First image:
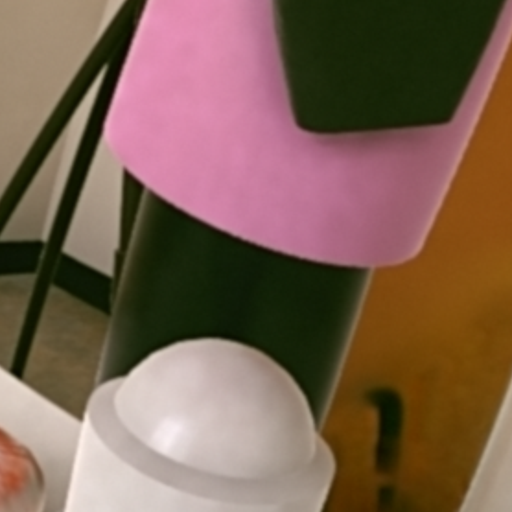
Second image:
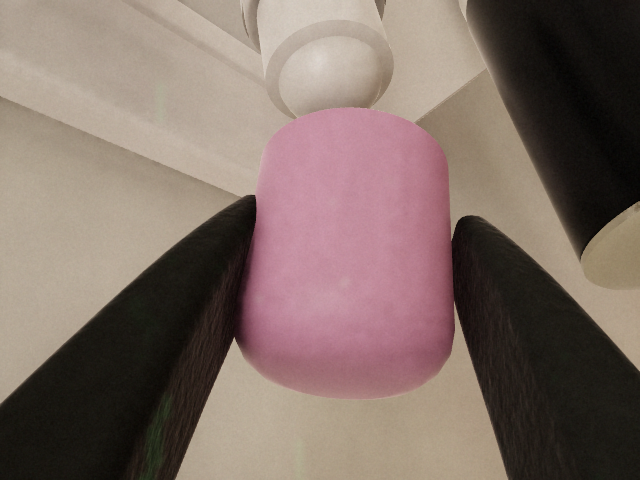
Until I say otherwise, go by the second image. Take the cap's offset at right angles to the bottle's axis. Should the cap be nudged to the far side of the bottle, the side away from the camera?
Yes
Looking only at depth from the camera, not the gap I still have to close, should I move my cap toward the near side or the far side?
Toward the far side.
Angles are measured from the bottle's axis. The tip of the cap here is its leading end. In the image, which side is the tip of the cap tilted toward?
Right
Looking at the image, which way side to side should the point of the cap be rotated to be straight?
Left
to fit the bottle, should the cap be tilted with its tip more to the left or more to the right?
left
